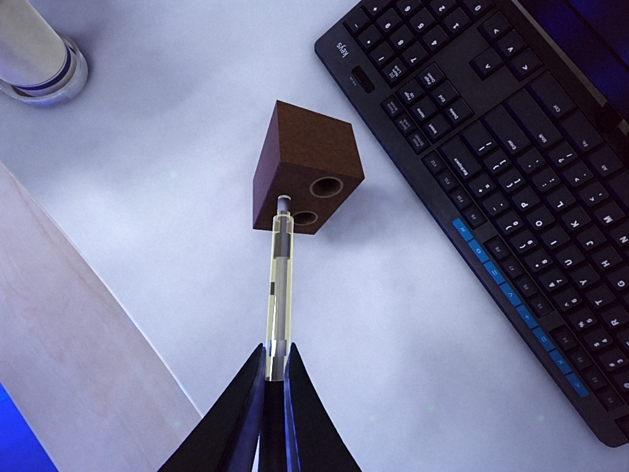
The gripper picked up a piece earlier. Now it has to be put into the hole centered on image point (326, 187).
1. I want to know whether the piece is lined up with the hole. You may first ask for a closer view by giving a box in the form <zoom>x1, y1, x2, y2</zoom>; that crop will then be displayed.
<zoom>190, 110, 370, 290</zoom>
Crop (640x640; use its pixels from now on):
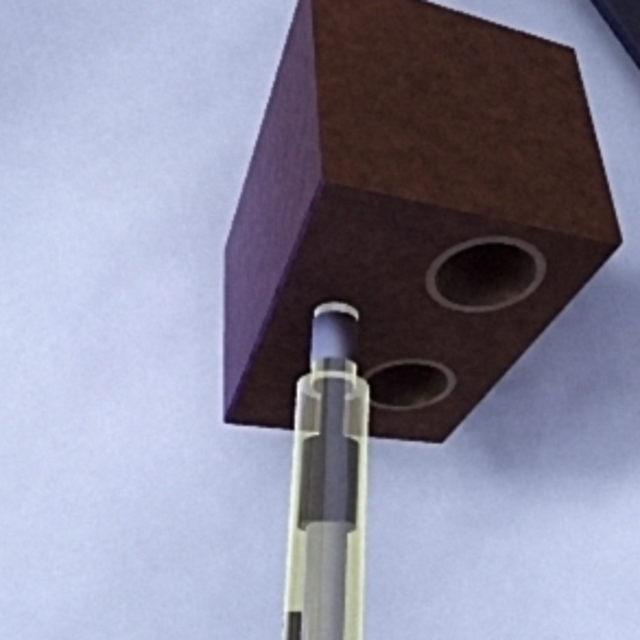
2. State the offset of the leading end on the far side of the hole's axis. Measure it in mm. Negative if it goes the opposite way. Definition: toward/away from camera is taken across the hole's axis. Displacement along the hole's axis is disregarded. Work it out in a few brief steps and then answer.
Leading end at [336, 313], hole at [485, 276]
Gap along the axis ≈ 2.0 mm
Pushed straight in, it lands at [335, 301]
Its miss has a component of 9.1 px to the far side
Scale that way ≈ 4.28 px/mm
Offset = 9.1 / 4.28 = 2.1 mm
Final answer: 2.1
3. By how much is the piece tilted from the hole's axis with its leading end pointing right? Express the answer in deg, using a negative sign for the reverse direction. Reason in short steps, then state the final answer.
Leading end at [336, 313]
30 mm back along its center line: [327, 519]
If it were straight, that would be at [349, 512]
The difference has a component of 24.2 px left
At about 7.93 px/mm, that's 24.2 / 7.93 = 3.1 mm
Its tail end leans asin(3.1 / 30) = 6° that way, so its leading end points right
Final answer: 6
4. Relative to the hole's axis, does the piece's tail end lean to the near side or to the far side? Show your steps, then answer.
If it were straight, the piece would be seen about 55° from end-on
It's seen about 60° from end-on
Its tail end leans 60 - 55 = 5° to the far side, so its leading end points to the near side
Final answer: Far side
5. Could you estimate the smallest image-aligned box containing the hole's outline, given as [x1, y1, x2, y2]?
[434, 242, 536, 306]
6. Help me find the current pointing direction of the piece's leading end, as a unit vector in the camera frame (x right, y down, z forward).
[-0.01, -0.93, 0.36]
